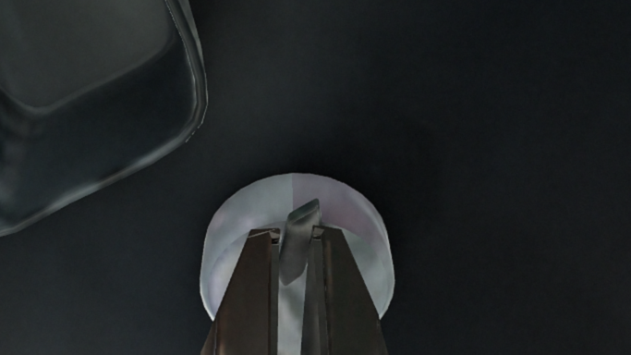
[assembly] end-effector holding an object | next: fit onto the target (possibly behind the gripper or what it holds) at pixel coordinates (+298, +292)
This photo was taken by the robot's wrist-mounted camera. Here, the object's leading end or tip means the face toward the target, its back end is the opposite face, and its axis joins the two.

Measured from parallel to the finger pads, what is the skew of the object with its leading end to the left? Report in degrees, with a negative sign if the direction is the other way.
1

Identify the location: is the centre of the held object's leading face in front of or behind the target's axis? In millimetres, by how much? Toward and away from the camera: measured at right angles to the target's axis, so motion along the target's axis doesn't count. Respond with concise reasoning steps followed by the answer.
Leading end at (298, 239), target at (298, 292)
Gap along the axis ≈ 6.0 mm
Pushed straight on, it lands at (297, 218)
Its miss has a component of 73.9 px toward the viewer
Scale that way ≈ 4.31 px/mm
Offset = 73.9 / 4.31 = 17.1 mm
Answer: 17.1 mm in front

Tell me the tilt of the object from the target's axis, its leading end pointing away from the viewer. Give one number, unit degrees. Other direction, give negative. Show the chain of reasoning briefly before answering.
If it were straight, the object would be seen about 38° from end-on
It's seen about 42° from end-on
Its back end leans 42 - 38 = 4° away from the viewer, so its leading end points toward the viewer
Answer: -4
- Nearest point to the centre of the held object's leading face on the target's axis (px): (298, 314)
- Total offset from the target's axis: 17.1 mm
